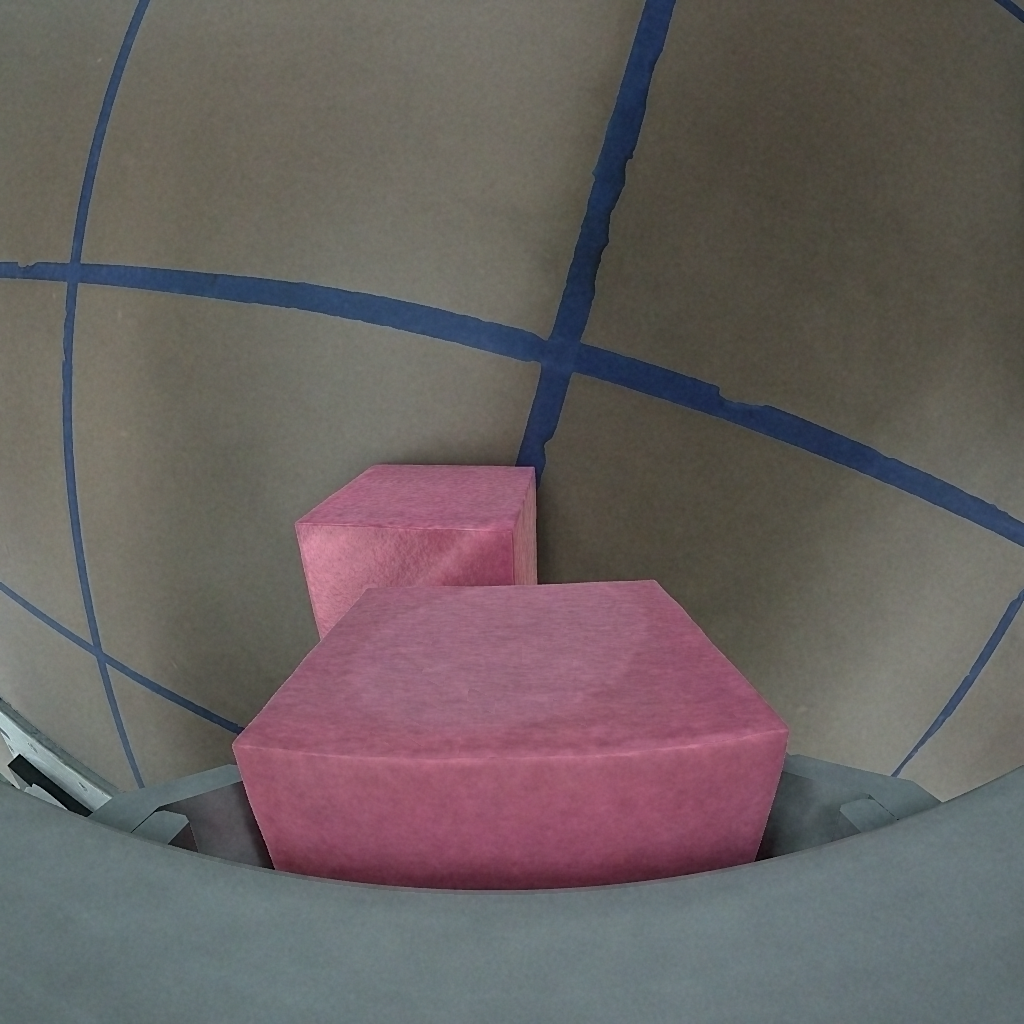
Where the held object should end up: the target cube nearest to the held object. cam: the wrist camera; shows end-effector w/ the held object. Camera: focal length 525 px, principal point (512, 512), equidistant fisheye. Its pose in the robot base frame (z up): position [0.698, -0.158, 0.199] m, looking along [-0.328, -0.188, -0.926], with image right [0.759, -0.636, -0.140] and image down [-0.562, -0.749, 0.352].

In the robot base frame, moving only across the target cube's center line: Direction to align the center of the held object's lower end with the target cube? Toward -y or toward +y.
+y
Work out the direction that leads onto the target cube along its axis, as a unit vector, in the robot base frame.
[0.00, 0.00, -1.00]
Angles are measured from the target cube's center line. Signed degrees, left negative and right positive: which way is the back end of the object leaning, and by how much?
+3°
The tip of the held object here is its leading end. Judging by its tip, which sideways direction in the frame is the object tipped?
Left
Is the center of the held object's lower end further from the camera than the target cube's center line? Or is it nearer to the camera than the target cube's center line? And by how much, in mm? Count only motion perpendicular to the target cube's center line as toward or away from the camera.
nearer, 11.1 mm
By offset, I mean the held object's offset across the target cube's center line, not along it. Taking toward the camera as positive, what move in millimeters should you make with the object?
-11.1 mm
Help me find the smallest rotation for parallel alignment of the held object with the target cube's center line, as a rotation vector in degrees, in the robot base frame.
[5, -14, 0]
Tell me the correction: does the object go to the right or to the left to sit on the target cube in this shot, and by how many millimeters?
To the left, 31.0 millimeters
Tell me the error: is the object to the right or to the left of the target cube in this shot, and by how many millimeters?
To the right, 31.0 millimeters
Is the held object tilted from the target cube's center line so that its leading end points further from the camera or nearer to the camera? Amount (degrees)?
further, 14°
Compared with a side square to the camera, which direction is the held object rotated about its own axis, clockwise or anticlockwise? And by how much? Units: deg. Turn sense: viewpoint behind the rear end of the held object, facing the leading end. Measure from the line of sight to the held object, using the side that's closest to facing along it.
anticlockwise, 2°
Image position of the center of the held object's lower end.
(513, 713)
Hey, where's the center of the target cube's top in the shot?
(408, 627)
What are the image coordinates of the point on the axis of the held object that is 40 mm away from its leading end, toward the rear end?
(512, 841)
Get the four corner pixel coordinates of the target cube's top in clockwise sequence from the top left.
(292, 522), (514, 529), (519, 717), (332, 696)
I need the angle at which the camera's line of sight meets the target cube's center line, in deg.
39°
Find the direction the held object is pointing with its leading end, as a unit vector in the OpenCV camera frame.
[0.00, -0.15, 0.99]
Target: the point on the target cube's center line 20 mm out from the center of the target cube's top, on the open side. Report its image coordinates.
(383, 671)
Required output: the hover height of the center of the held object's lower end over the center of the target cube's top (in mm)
29.2 mm
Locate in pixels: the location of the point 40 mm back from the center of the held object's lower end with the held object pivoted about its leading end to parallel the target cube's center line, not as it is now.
(478, 871)
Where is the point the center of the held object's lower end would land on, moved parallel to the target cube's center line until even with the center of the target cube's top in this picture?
(528, 638)
